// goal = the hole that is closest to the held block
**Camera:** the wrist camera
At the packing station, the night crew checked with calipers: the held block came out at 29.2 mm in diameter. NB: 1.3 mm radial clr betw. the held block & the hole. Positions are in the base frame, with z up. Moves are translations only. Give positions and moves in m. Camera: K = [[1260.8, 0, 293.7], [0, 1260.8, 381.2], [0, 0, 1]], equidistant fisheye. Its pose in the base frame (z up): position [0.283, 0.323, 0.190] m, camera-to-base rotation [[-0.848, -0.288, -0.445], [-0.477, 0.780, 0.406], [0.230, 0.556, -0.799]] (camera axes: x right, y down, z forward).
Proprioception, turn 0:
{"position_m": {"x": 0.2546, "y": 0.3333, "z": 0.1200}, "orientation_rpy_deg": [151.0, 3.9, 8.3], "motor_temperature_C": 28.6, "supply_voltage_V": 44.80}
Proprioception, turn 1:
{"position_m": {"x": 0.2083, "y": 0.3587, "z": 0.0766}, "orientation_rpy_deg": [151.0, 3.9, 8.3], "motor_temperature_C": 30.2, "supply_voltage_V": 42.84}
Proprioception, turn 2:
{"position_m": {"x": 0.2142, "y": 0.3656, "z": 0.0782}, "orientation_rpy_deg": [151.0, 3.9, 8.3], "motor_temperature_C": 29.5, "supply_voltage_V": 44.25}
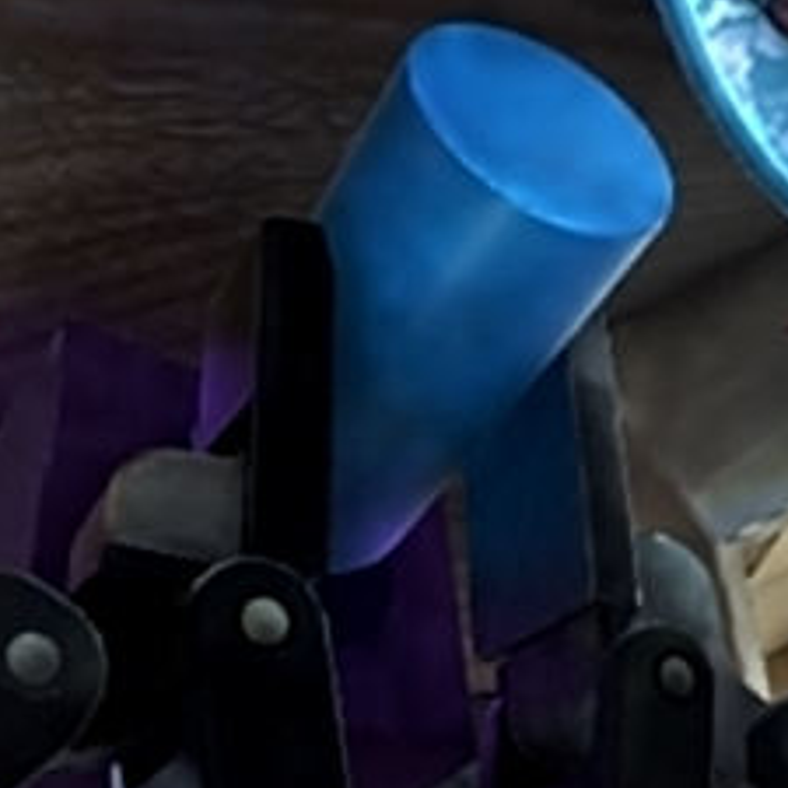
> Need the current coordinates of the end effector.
{"x": 0.2142, "y": 0.3656, "z": 0.0782}

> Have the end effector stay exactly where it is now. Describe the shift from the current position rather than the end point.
{"x": 0.0000, "y": 0.0000, "z": 0.0000}

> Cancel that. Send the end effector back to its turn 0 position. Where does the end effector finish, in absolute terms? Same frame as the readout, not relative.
{"x": 0.2546, "y": 0.3333, "z": 0.1200}
